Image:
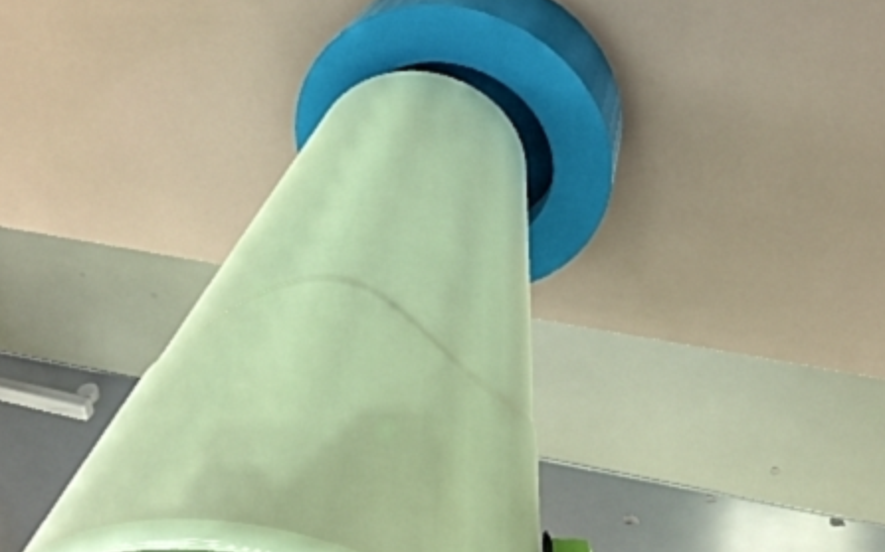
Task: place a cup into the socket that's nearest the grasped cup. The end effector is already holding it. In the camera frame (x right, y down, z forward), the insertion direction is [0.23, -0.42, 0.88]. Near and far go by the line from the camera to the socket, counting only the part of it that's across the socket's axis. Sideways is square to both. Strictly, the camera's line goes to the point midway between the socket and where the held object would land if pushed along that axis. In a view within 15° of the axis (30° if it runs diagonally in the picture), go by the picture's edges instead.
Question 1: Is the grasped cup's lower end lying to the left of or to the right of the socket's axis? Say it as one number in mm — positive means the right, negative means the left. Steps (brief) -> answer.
Leading end at (420, 162), socket at (447, 160)
Gap along the axis ≈ 6.3 mm
Pushed straight in, it lands at (426, 152)
Its miss has a component of 22.0 px to the left
Scale that way ≈ 3.09 px/mm
Offset = 22.0 / 3.09 = 7.1 mm
Final answer: -7.1
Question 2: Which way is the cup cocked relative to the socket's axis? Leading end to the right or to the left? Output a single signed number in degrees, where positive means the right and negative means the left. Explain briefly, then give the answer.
Leading end at (420, 162)
50 mm back along its center line: (392, 262)
If it were straight, that would be at (365, 255)
The difference has a component of 26.6 px to the right
At about 3.76 px/mm, that's 26.6 / 3.76 = 7.1 mm
Its back end leans asin(7.1 / 50) = 8° that way, so its leading end points to the left
Final answer: -8
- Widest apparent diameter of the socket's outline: 214 px
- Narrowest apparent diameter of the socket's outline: 177 px
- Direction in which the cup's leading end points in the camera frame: [0.09, -0.46, 0.89]
